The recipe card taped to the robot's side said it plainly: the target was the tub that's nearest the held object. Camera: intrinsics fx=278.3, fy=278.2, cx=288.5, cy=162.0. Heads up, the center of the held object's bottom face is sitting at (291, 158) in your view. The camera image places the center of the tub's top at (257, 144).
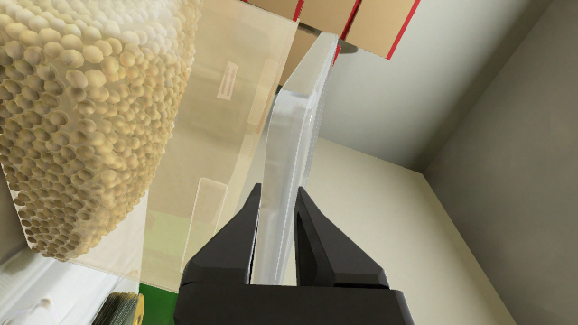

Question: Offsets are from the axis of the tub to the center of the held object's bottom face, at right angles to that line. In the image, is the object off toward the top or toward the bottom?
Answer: Bottom
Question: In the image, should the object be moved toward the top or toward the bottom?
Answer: Top
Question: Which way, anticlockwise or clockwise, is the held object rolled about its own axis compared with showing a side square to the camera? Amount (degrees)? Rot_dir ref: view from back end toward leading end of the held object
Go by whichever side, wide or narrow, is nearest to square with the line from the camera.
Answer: 33 degrees anticlockwise
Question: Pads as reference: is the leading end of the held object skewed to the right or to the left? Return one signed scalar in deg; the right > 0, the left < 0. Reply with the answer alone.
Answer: -76
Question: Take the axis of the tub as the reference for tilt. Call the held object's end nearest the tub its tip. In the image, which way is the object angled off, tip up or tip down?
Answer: Tip down
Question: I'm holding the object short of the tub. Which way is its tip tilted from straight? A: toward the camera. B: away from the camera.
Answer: B
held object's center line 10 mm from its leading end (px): (300, 160)
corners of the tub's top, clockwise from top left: (301, 15), (272, 100), (199, 316), (253, 156)
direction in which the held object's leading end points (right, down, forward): [-0.97, -0.22, 0.10]
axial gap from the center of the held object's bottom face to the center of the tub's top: 38.9 mm
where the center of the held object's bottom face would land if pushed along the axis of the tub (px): (256, 146)
